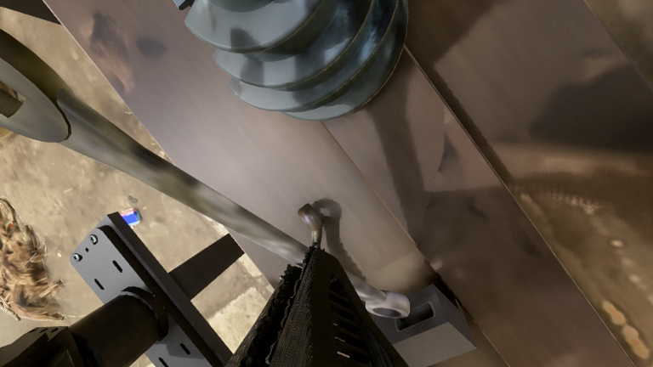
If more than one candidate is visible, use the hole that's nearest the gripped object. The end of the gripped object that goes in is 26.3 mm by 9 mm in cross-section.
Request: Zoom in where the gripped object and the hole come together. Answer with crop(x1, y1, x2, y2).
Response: crop(340, 237, 470, 367)
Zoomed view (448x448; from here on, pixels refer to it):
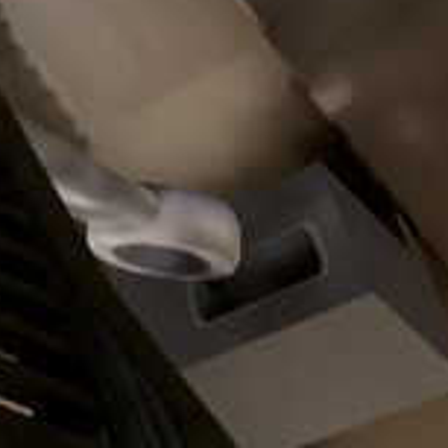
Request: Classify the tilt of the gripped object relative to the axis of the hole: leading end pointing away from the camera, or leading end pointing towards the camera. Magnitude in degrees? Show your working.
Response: Leading end at x=203, y=255
30 mm back along its center line: x=105, y=200
If it were straight, that would be at x=109, y=178
The difference has a component of 7.9 px towards the camera
At about 4.47 px/mm, that's 7.9 / 4.47 = 1.8 mm
Its back end leans asin(1.8 / 30) = 3° that way, so its leading end points away from the camera
=> 3° away
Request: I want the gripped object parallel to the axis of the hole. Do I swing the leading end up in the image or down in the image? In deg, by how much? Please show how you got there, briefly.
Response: Leading end at x=203, y=255
30 mm back along its center line: x=105, y=200
If it were straight, that would be at x=109, y=178
The difference has a component of 19.3 px down in the image
At about 5.99 px/mm, that's 19.3 / 5.99 = 3.2 mm
Its back end leans asin(3.2 / 30) = 6° that way, so its leading end points up in the image
=> 6° down
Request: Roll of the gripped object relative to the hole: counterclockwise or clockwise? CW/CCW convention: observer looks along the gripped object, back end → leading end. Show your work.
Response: Across its leading end, its midline runs from x=203, y=282 to x=204, y=230
Matched to the hole, that would run from x=211, y=280 to x=196, y=232
So it's rolled about 21° clockwise
=> Clockwise
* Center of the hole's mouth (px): x=254, y=274
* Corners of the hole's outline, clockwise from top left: x=189, y=277, x=307, y=223, x=325, y=272, x=200, y=325
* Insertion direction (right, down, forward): [0.65, 0.64, 0.40]
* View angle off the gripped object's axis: 36°
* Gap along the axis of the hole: 15.5 mm
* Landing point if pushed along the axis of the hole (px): x=247, y=291
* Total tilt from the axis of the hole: 7°
